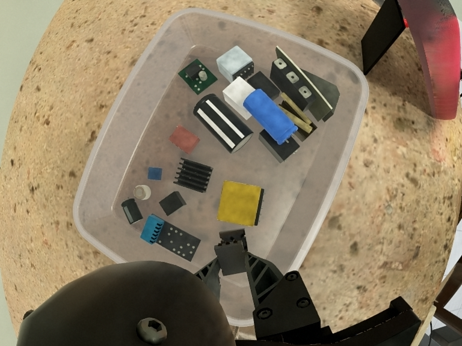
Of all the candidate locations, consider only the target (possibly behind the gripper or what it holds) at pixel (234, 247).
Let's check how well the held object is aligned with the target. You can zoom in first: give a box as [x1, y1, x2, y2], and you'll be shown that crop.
[190, 210, 290, 310]
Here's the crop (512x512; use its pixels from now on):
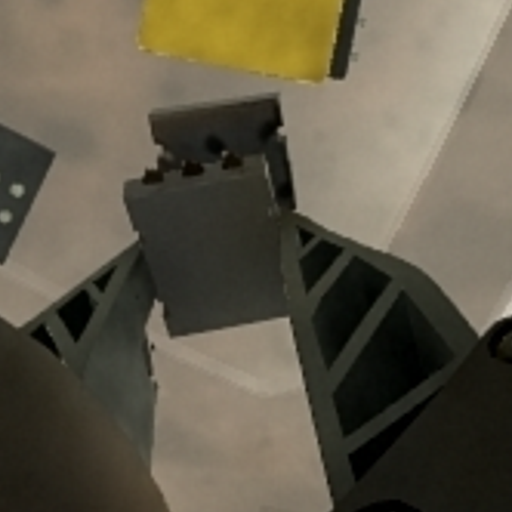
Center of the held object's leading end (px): (215, 239)
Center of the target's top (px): (226, 188)
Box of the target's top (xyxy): [146, 96, 305, 276]
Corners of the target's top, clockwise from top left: (146, 114), (279, 96), (305, 259), (175, 276)
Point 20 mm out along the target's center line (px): (216, 230)
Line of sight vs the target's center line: 16.5°
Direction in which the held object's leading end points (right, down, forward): [0.00, -0.21, 0.98]
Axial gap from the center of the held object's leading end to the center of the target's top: 8.6 mm
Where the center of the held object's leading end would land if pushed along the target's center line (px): (219, 221)

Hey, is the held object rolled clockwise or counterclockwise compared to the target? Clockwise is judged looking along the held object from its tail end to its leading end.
Counterclockwise

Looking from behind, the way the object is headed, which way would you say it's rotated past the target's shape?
Counterclockwise.

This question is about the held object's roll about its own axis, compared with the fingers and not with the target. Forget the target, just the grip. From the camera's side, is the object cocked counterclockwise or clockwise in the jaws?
clockwise

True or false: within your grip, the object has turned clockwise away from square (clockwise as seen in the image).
True

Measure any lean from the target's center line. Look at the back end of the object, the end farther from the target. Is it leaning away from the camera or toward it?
Away

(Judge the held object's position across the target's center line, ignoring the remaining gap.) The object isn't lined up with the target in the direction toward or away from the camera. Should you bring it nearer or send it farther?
Nearer

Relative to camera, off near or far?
Far

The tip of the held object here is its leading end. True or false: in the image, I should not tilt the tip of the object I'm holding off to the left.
True

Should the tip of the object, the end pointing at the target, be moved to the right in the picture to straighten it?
Yes
